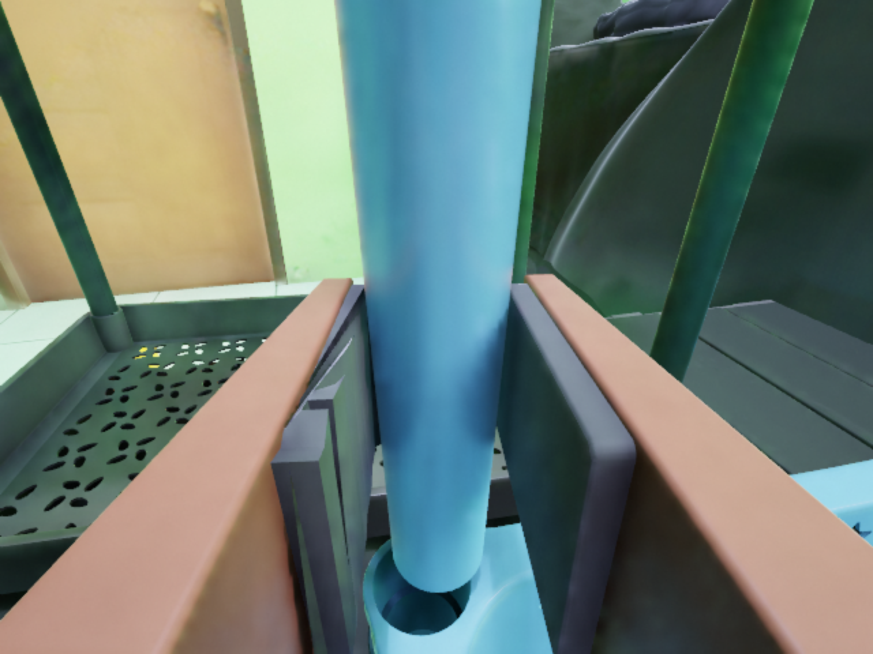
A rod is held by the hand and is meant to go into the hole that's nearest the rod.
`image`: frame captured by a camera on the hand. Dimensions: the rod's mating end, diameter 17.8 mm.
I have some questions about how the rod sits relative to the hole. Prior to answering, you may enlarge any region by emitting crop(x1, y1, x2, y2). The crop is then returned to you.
crop(220, 124, 750, 654)
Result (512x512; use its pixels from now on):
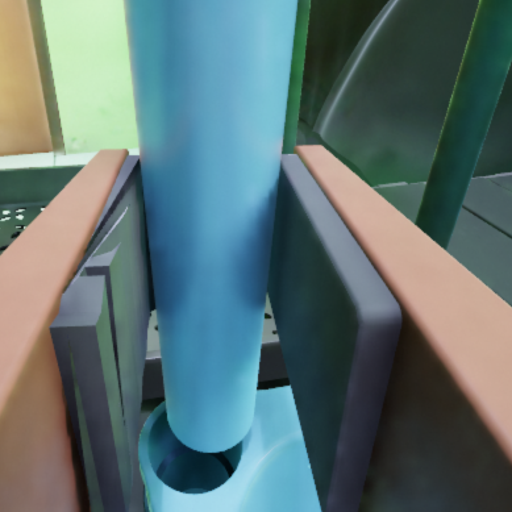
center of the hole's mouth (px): [195, 440]
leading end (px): [210, 412]
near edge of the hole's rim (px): [193, 493]
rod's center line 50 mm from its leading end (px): [210, 197]
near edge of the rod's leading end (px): [210, 456]
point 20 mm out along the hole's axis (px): [194, 375]
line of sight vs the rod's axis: 34 deg
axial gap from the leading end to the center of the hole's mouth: 5.7 mm
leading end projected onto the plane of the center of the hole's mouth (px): [209, 429]
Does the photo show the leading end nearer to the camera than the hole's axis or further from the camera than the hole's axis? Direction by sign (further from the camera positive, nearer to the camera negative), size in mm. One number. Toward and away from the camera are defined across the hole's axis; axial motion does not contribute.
+2.5
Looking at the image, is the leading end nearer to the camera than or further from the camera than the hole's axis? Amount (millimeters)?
further, 2.5 mm
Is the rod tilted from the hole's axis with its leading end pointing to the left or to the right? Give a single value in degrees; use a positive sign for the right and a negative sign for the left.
+1
